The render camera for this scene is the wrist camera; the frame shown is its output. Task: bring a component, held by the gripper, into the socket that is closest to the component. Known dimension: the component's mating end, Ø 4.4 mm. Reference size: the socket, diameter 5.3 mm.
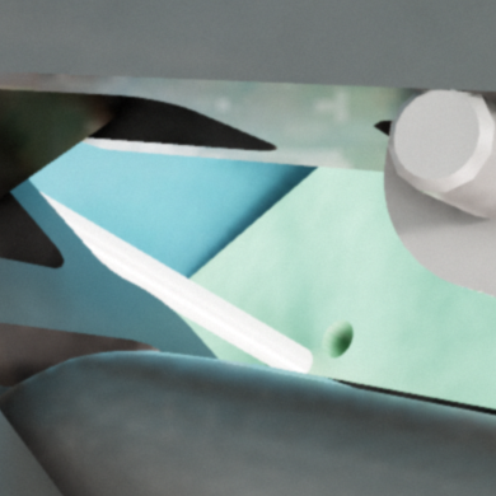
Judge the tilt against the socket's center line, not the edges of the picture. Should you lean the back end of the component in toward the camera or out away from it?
toward
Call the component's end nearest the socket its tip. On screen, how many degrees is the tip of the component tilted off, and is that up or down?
3°, down
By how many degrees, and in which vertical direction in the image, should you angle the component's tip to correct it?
3° up
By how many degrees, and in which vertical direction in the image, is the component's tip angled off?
3° down
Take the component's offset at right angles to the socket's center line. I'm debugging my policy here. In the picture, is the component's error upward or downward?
Downward
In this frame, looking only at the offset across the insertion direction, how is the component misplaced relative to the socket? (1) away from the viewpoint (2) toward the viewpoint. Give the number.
1
